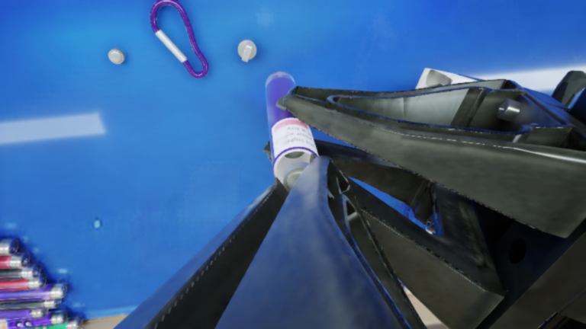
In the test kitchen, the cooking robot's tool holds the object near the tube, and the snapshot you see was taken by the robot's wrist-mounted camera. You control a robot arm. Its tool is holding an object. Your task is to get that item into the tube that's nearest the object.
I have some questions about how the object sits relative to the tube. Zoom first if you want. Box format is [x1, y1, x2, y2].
[250, 110, 350, 210]
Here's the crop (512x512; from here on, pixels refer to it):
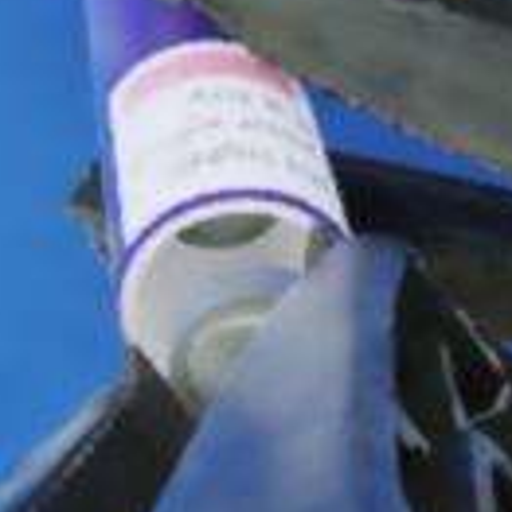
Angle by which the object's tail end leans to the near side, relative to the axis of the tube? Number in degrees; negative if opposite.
+8
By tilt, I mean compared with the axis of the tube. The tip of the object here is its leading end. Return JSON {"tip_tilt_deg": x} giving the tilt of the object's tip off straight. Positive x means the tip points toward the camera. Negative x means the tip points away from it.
{"tip_tilt_deg": -8}
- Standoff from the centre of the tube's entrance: 6.5 mm
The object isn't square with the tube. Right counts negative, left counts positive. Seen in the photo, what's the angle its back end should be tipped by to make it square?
-11°
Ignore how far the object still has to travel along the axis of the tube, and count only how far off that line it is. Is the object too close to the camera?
Yes.
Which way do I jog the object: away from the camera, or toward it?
away
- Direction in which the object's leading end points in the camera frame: [0.11, -0.46, 0.88]
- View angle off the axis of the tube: 34°
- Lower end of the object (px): (264, 342)
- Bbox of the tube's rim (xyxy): [133, 210, 341, 382]
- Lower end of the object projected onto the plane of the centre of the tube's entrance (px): (248, 270)
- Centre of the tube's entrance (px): (238, 299)
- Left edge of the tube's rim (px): (135, 321)
